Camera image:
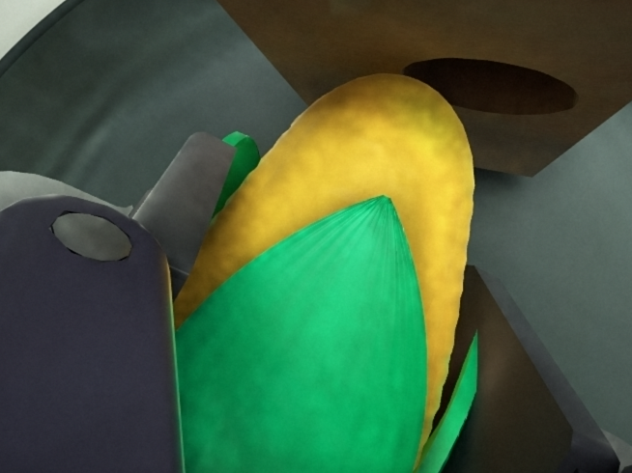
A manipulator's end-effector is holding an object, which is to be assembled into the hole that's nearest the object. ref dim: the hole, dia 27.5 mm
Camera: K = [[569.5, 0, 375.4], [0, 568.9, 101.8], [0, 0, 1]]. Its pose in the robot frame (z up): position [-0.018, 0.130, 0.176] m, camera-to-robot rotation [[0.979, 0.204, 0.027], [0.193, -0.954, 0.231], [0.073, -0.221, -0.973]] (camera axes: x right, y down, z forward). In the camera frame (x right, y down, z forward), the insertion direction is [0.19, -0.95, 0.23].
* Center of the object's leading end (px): (415, 82)
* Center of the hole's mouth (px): (486, 89)
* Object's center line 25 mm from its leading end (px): (351, 237)
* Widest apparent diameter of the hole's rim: 180 px
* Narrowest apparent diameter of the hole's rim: 51 px
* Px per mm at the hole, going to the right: 6.5
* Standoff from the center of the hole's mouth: 1.3 mm
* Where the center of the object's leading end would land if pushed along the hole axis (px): (416, 74)
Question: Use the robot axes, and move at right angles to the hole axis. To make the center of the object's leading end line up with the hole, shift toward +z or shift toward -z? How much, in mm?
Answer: 0.5 mm -z
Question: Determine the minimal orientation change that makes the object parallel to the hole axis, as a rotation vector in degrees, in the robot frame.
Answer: [1, 0, 11]
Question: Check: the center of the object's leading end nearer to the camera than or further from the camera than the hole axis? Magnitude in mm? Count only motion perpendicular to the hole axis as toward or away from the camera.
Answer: 2.2 mm nearer
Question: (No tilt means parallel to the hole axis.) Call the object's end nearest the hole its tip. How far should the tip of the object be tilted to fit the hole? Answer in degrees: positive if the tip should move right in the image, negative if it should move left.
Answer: -11.0°
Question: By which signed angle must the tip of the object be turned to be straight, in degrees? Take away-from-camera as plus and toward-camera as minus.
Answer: -2.6°
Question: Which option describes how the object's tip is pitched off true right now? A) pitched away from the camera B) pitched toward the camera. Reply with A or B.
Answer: A
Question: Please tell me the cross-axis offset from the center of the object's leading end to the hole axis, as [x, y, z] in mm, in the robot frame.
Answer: [11.1, 0.0, -0.5]
